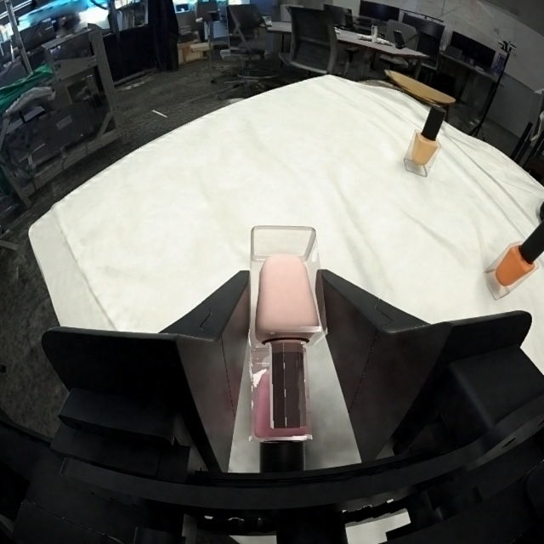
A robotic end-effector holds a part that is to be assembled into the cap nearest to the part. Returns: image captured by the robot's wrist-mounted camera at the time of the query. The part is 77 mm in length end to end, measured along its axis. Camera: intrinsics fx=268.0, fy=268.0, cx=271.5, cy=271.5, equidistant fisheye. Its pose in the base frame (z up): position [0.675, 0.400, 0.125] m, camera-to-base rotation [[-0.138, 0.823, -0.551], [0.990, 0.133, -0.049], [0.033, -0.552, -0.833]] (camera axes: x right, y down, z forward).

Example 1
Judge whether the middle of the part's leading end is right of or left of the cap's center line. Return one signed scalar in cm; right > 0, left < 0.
+0.25
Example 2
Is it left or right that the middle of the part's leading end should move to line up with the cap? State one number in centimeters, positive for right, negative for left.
-0.25
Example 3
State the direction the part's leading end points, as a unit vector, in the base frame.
[0.98, 0.16, -0.12]
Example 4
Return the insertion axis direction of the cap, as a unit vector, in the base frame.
[0.99, 0.15, 0.00]
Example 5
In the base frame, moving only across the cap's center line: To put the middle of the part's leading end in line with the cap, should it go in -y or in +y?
-y
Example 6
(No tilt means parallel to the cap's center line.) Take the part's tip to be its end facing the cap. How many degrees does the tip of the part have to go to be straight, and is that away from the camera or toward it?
7.1°, toward the camera
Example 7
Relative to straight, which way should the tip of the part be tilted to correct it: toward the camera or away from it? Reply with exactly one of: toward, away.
toward
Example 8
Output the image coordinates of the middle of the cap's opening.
(281, 441)
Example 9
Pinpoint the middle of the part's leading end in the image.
(288, 426)
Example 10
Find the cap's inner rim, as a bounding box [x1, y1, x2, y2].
[262, 440, 300, 442]
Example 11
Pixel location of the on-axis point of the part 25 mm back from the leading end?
(286, 360)
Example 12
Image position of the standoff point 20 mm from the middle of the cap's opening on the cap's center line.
(280, 391)
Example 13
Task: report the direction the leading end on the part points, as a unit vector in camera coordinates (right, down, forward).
[0.02, 0.90, -0.44]
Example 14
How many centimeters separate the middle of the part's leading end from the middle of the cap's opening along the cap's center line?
0.56 cm
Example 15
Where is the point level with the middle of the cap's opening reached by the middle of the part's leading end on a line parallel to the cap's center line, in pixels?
(288, 441)
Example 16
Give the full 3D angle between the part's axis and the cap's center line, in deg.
7.1
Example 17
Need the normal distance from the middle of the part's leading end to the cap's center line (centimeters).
0.63
